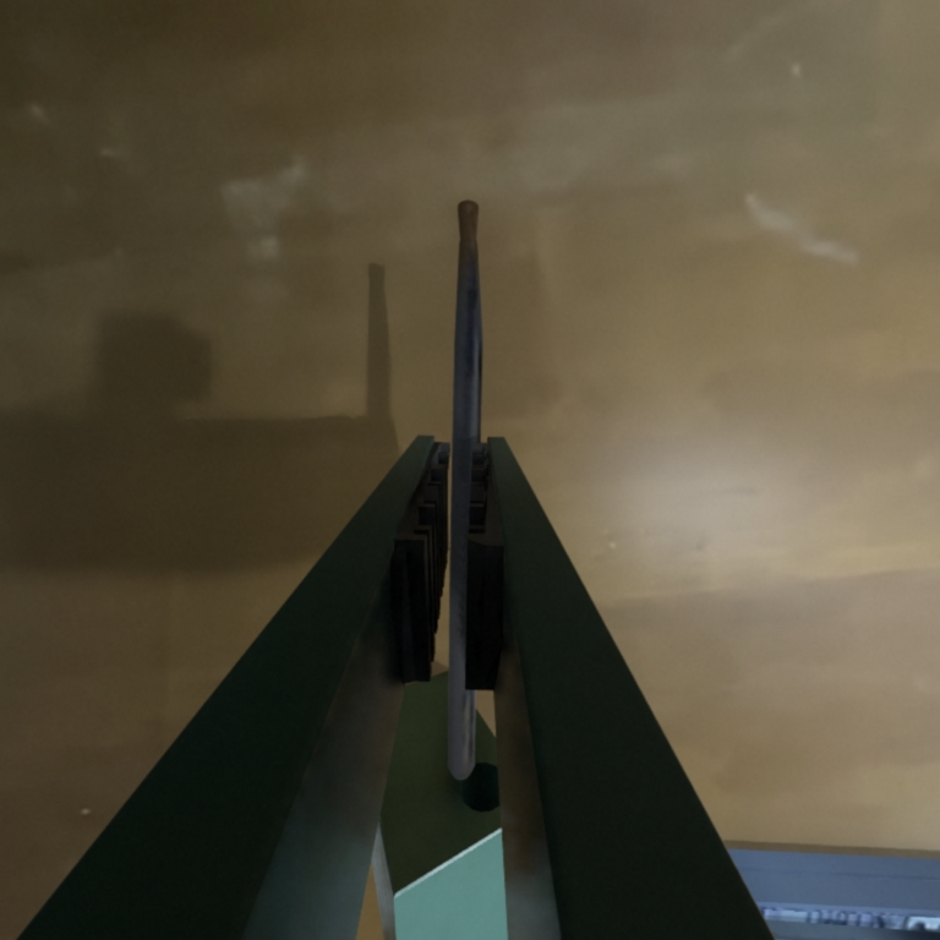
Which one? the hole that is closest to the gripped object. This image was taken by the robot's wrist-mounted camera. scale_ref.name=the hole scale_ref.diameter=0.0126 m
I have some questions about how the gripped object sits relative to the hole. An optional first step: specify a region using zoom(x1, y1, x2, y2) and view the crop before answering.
zoom(370, 610, 590, 830)
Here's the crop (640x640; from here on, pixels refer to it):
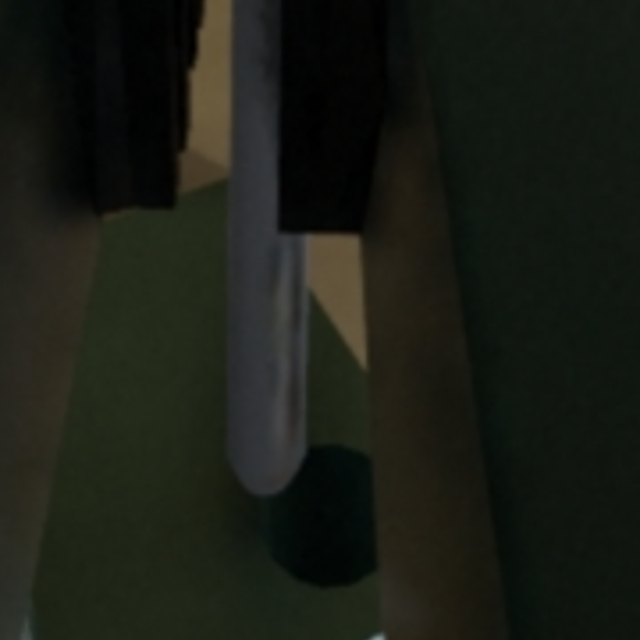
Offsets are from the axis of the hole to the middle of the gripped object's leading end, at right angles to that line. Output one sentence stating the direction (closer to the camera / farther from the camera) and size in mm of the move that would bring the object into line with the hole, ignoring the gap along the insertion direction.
Move it 2.7 mm closer to the camera.
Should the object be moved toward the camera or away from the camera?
toward the camera
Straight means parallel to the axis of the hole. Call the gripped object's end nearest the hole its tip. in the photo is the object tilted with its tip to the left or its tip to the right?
left
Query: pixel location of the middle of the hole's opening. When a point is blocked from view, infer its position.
(329, 511)
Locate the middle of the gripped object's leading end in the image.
(265, 468)
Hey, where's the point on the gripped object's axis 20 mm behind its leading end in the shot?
(267, 261)
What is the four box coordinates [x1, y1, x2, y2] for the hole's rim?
[259, 444, 400, 587]
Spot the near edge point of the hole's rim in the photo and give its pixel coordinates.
(335, 589)
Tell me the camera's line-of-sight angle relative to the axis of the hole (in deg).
43
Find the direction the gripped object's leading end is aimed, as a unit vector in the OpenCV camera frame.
[-0.01, 1.00, 0.07]
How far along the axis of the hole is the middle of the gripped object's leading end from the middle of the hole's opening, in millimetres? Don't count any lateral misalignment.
1.8 mm
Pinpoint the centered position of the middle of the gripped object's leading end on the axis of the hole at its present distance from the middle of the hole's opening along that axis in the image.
(328, 492)
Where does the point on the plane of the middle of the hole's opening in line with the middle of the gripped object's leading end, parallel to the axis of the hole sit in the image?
(266, 486)
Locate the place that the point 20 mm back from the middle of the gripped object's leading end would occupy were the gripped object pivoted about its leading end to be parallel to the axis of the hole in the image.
(255, 261)
